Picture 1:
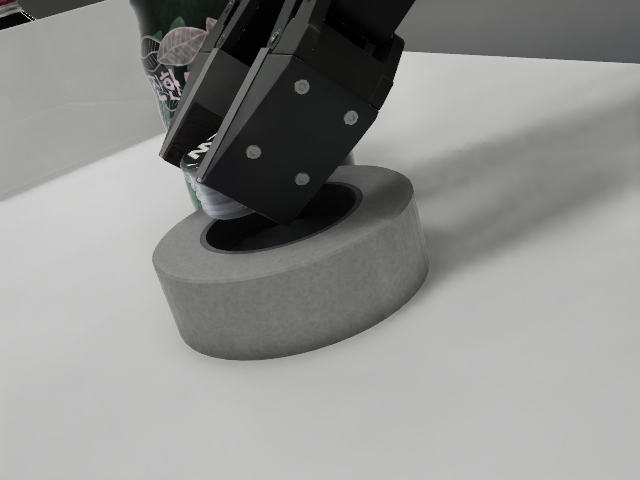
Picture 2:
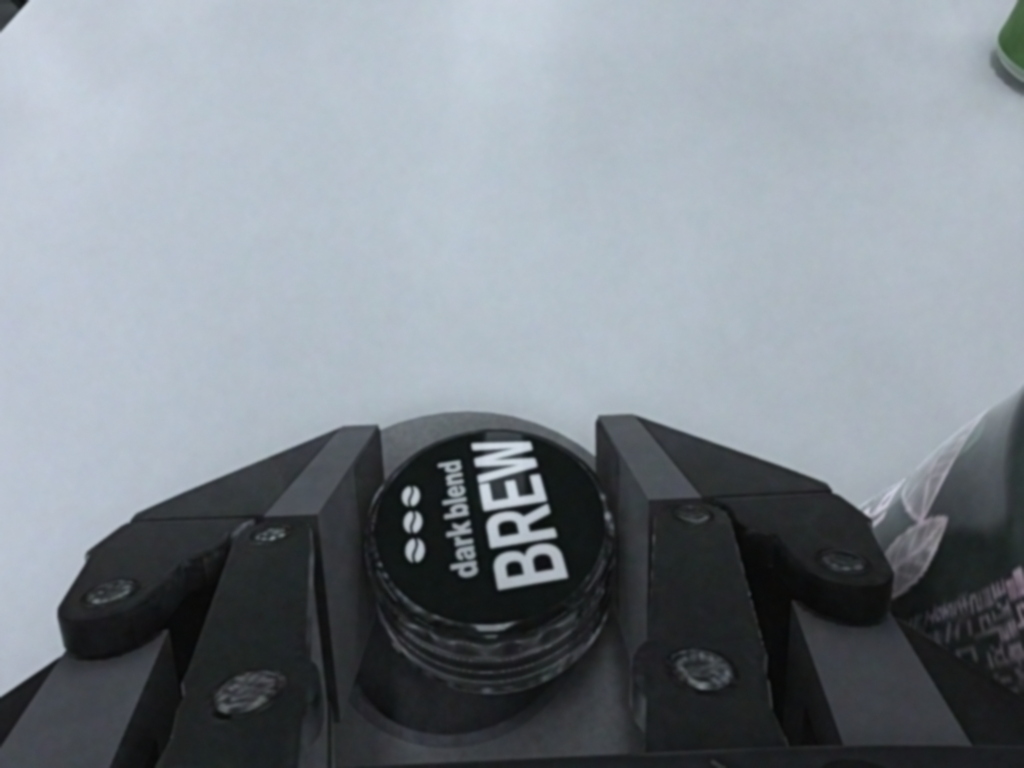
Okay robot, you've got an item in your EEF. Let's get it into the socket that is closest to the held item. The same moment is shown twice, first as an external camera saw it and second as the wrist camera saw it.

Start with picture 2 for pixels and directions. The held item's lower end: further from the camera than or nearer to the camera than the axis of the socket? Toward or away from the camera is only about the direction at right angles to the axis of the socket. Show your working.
Picture 2: leading end at [494, 578], socket at [455, 591]
Picture 1: leading end at [265, 183], socket at [280, 214]
Let g be the gap along the axis, d the offset away from picture 2's camera, and s the offset to the right in picture 2
s ≈ 7.1 mm
In picture 2 it looks -0.4 mm out along the axis: 0.3 g + 0.95 d - 0.1 s = -0.4
In picture 1 it looks 10.2 mm out along the axis: 0.94 g - 0.17 d + 0.28 s = 10.2
Solving: g = 8.3 mm, d = -2.3 mm
=> nearer

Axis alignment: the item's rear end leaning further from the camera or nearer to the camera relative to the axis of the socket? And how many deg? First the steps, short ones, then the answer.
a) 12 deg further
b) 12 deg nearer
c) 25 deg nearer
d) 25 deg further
If it were straight, the item would be seen about 18° from end-on
It's seen about 30° from end-on
Its rear end leans 30 - 18 = 12° further from the camera, so its leading end points nearer to the camera
=> a

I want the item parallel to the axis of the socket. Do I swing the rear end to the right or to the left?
left
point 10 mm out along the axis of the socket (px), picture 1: [271, 182]
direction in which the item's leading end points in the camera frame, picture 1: [0.45, 0.79, 0.43]
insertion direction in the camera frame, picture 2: [0.03, 0.57, 0.82]
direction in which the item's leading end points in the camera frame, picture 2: [0.03, 0.74, 0.67]
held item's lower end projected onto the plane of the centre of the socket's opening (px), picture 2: [497, 592]
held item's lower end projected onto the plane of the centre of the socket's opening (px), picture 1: [273, 208]
